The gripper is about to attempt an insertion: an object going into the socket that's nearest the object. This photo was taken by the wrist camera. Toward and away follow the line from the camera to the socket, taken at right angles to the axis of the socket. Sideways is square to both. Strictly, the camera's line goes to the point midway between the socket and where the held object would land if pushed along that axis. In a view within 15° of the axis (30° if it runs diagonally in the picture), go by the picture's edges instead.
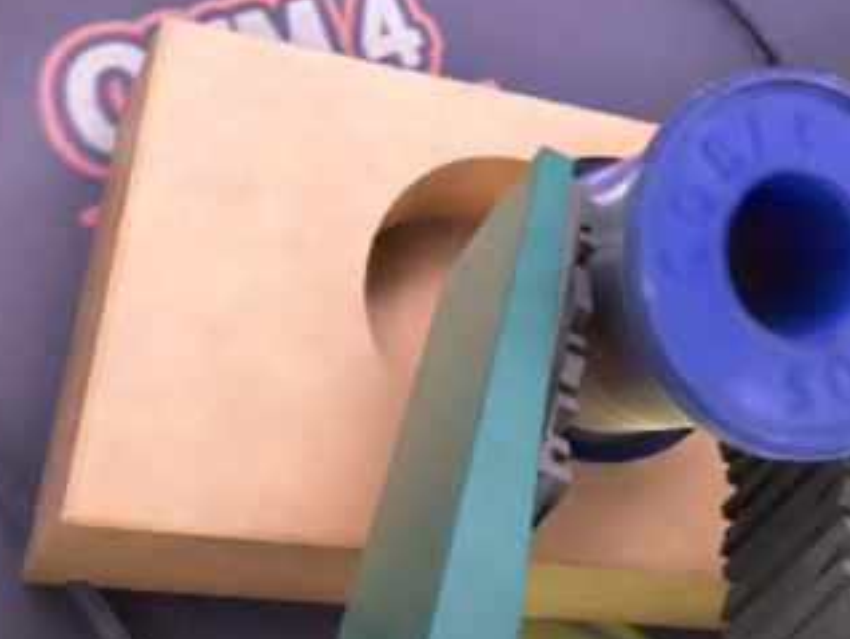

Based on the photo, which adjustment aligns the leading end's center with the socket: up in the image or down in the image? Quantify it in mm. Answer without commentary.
up, 9 mm
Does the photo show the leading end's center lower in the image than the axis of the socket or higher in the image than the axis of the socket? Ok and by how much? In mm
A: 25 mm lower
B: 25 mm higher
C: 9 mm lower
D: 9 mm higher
C
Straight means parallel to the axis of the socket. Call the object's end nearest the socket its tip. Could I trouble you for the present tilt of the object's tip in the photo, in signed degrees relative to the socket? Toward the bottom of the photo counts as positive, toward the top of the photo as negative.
-9°
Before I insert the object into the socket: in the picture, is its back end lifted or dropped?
Dropped
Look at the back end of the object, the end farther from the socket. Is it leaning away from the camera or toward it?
Toward it
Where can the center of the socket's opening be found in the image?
(513, 297)
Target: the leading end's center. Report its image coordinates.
(603, 307)
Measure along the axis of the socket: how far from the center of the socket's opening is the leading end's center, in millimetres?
17 mm
